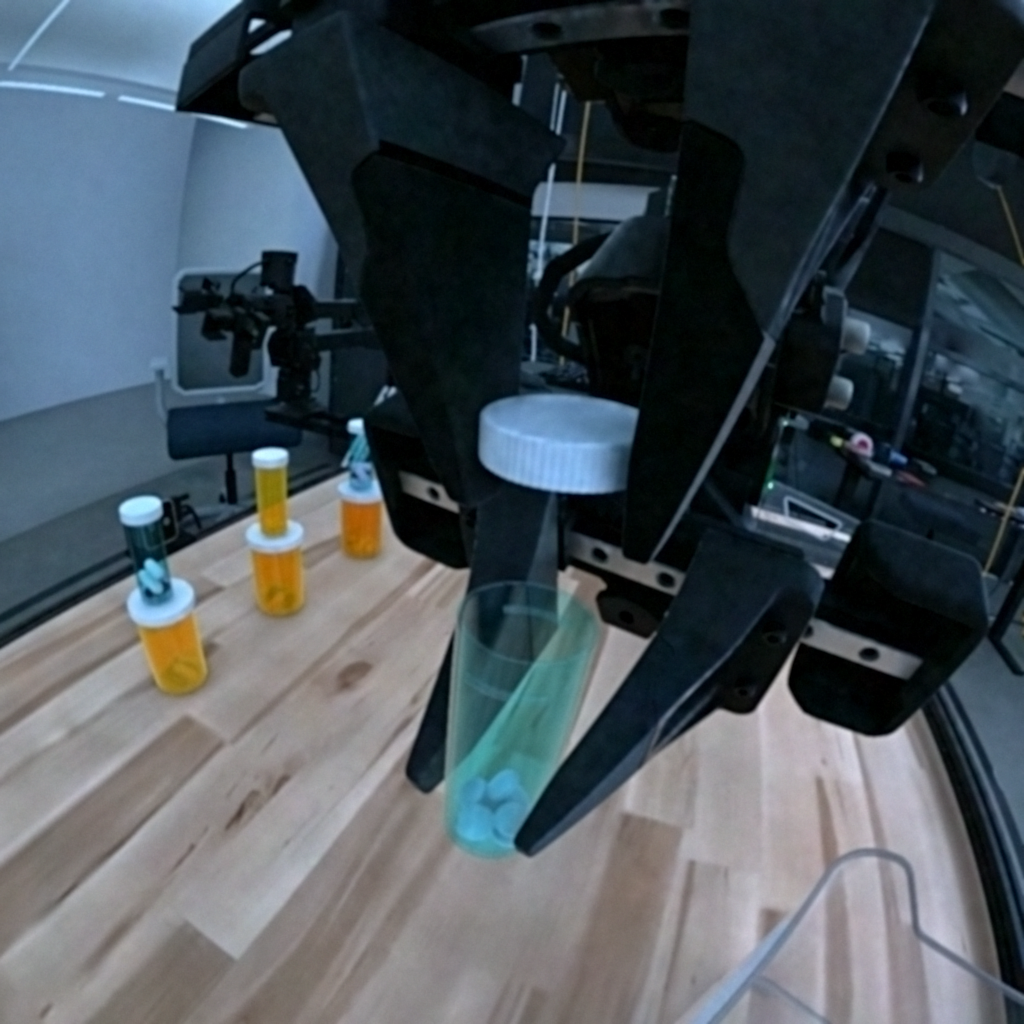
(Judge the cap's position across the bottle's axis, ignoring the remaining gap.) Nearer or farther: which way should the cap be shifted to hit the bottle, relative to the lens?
Nearer

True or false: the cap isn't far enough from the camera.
False

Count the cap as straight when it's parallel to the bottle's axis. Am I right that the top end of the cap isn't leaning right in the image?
Yes

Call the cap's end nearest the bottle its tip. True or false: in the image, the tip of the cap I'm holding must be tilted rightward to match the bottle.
False

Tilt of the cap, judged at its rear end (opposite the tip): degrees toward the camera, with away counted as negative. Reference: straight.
4°

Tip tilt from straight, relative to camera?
4° away from the camera.

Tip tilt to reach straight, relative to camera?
4° toward the camera.

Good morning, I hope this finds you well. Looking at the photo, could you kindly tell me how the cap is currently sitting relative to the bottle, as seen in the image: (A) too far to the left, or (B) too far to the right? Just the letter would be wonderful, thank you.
B

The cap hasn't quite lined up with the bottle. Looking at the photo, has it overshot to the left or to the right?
It has overshot to the right.
